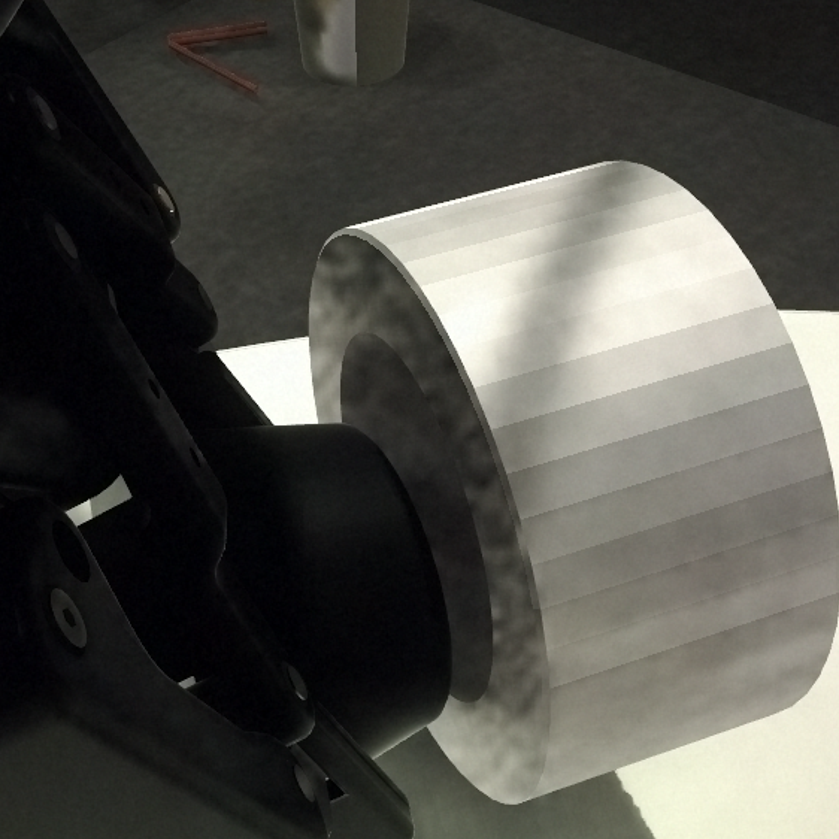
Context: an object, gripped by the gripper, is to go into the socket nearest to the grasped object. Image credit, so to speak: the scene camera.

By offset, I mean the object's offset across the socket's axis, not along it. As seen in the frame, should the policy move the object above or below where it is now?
Above
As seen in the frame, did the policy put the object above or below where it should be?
Below
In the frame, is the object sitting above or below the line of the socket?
Below
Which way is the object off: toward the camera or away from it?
Away from the camera, 5 mm.
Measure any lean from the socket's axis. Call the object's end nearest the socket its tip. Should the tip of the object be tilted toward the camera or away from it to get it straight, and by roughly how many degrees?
Toward the camera, 3°
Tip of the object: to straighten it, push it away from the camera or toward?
Toward
